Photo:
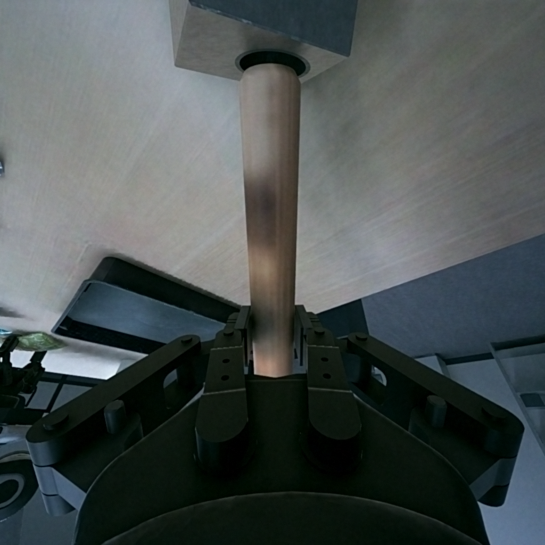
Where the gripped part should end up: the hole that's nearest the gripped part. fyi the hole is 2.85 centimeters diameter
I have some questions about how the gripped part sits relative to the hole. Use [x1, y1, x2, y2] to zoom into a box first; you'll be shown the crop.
[110, 0, 400, 290]
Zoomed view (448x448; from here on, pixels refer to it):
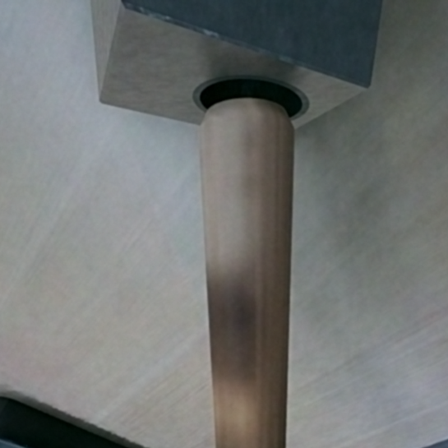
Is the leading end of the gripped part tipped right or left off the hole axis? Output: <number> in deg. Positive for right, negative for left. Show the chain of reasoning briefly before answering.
Leading end at [246, 115]
50 mm back along its center line: [248, 305]
If it were straight, that would be at [238, 304]
The difference has a component of 9.9 px right
At about 3.03 px/mm, that's 9.9 / 3.03 = 3.3 mm
Its tail end leans asin(3.3 / 50) = 4° that way, so its leading end points left
=> -4
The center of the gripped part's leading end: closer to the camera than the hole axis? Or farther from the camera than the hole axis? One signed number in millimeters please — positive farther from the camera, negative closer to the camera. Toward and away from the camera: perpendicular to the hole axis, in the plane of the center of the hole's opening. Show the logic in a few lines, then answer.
Leading end at [246, 115], hole at [251, 103]
Gap along the axis ≈ 3.6 mm
Pushed straight in, it lands at [246, 99]
Its miss has a component of 4.4 px closer to the camera
Scale that way ≈ 1.54 px/mm
Offset = 4.4 / 1.54 = 2.9 mm
=> -2.9
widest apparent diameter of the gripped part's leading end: 87 px
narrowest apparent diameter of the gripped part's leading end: 34 px
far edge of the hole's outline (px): [250, 122]
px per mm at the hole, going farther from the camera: 1.5
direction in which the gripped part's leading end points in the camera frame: [-0.01, -0.92, -0.39]
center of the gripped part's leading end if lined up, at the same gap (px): [250, 119]
